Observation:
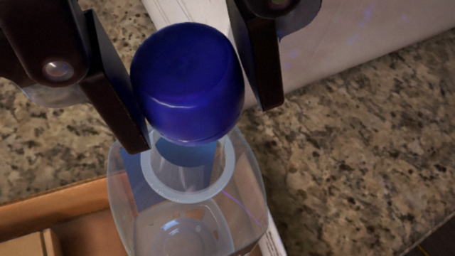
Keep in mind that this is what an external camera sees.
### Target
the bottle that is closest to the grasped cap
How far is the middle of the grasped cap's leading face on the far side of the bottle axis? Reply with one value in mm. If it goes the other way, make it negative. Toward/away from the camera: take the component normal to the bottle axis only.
7.2
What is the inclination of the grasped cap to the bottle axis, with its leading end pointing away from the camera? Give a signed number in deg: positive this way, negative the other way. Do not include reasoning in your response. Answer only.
0
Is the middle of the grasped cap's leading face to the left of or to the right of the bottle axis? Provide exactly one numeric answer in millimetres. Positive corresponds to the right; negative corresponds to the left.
1.5
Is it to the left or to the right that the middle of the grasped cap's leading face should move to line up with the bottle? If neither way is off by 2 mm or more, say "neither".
neither
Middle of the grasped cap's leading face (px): [196, 103]
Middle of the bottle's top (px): [189, 133]
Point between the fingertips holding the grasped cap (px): [197, 107]
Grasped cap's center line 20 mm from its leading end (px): [182, 65]
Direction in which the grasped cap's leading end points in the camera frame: [0.12, 0.46, 0.88]
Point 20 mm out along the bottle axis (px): [191, 101]
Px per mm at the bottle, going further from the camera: 2.8
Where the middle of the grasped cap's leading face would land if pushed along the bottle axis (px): [195, 114]
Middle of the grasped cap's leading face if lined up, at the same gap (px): [190, 123]
